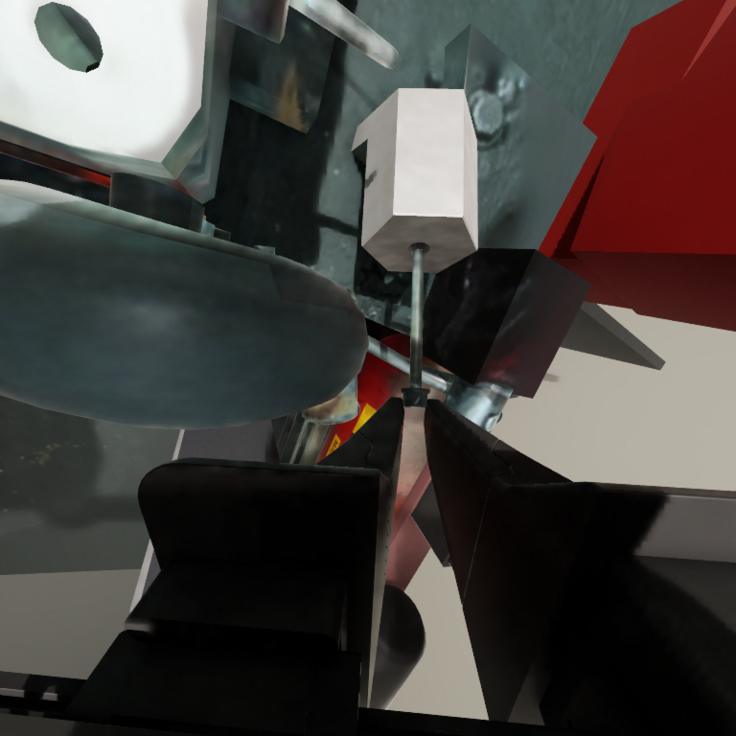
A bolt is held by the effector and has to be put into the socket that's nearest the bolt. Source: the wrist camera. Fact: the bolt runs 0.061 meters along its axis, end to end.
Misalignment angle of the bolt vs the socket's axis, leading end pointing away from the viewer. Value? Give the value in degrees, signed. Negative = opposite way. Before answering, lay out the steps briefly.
If it were straight, the bolt would be seen about 60° from end-on
It's seen about 57° from end-on
Its tail end leans 60 - 57 = 3° toward the viewer, so its leading end points away from the viewer
Answer: 3
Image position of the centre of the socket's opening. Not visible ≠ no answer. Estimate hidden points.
(419, 248)
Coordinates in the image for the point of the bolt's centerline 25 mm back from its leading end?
(417, 311)
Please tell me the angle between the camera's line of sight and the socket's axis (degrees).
59
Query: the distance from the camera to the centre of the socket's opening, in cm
12.6 cm
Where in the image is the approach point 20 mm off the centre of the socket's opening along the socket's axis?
(417, 297)
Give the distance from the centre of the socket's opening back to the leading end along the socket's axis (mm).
1.2
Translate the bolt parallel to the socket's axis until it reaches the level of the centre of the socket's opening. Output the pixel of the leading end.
(418, 248)
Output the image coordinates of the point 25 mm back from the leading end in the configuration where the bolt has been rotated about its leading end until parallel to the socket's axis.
(416, 312)
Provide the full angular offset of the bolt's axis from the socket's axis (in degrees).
2
